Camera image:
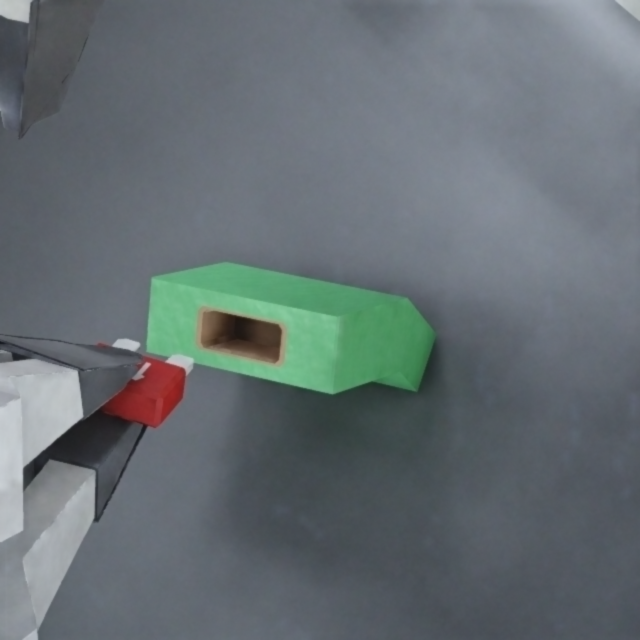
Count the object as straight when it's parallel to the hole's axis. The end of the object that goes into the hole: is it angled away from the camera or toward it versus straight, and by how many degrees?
Away from the camera, 6°
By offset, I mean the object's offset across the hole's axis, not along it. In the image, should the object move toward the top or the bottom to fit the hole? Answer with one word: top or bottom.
bottom
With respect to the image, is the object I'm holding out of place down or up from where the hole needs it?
up
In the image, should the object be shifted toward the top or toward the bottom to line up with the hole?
Toward the bottom
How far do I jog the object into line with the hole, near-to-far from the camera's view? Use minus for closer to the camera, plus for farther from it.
+6 mm
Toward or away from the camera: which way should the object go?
Away from the camera
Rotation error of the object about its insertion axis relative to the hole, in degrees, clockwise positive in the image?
+9
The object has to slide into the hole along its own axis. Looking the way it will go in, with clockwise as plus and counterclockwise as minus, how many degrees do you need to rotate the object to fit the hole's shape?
-9°
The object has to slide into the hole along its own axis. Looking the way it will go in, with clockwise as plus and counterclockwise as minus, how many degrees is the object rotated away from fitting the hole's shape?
+9°
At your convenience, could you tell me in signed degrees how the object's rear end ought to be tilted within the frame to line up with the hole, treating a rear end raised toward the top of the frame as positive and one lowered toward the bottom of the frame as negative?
+18°
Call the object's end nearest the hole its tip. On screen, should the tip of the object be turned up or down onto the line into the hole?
down
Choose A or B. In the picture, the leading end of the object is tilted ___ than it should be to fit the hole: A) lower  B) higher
B
